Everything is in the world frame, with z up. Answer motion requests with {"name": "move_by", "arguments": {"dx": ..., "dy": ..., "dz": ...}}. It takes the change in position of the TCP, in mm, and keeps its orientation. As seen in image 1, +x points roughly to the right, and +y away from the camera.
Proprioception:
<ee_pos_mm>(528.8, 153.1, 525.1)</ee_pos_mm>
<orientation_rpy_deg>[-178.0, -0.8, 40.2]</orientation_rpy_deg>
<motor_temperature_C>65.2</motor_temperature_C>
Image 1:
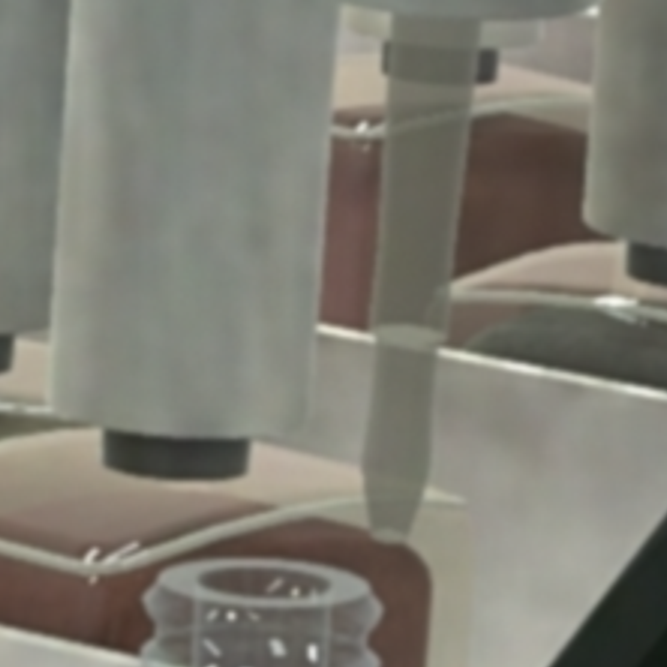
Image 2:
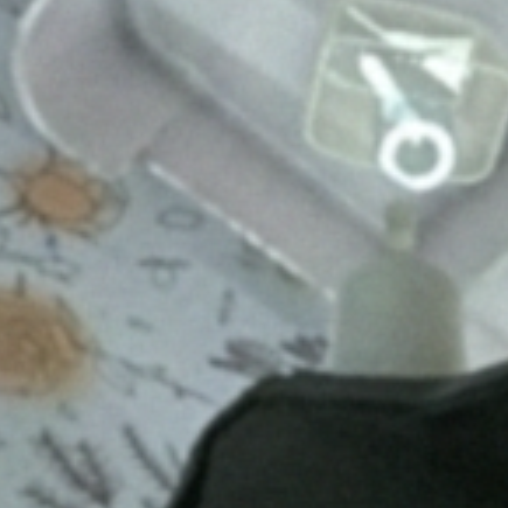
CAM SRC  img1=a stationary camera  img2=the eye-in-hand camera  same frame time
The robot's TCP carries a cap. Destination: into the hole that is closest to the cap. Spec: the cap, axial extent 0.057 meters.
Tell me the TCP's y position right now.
153.1 mm
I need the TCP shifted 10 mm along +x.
{"name": "move_by", "arguments": {"dx": 10.0, "dy": 0.0, "dz": 0.0}}
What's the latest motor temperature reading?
65.2 C
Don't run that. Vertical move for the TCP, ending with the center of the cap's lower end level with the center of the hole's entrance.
{"name": "move_by", "arguments": {"dx": 0.0, "dy": 0.0, "dz": -3.0}}
